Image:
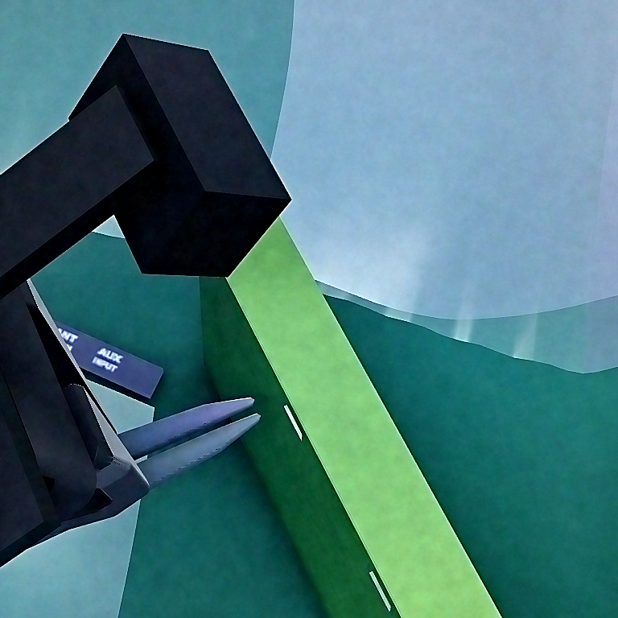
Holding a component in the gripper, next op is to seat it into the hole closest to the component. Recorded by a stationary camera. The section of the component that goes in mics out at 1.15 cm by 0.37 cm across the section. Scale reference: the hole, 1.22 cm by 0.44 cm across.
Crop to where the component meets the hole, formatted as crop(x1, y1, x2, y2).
crop(70, 280, 350, 560)
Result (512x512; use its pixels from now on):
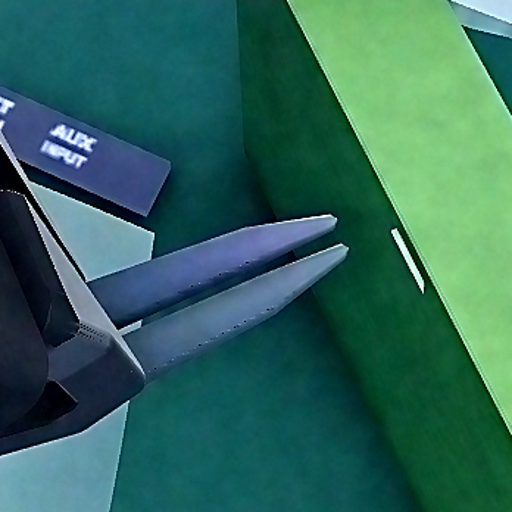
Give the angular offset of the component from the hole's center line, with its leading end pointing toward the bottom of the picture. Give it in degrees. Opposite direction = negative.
-2
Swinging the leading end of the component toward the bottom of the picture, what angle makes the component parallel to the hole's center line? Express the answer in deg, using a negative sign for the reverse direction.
2
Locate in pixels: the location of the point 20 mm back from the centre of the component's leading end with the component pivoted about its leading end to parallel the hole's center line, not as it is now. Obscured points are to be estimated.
(227, 280)
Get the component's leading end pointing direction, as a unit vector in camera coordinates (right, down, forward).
[0.90, -0.39, 0.20]
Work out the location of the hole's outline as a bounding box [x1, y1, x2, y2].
[390, 218, 424, 294]
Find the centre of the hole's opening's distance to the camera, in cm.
38.0 cm
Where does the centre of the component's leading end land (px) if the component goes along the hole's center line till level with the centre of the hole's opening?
(389, 214)
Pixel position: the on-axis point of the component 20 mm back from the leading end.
(228, 284)
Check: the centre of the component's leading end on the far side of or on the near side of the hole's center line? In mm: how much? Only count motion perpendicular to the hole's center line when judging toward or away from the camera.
0 mm
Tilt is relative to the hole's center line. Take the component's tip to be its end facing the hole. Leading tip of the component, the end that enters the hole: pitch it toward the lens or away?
Away
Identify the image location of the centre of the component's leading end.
(344, 232)
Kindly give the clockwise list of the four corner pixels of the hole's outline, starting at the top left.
(391, 218), (424, 282), (423, 294), (390, 230)
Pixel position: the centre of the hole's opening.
(407, 256)
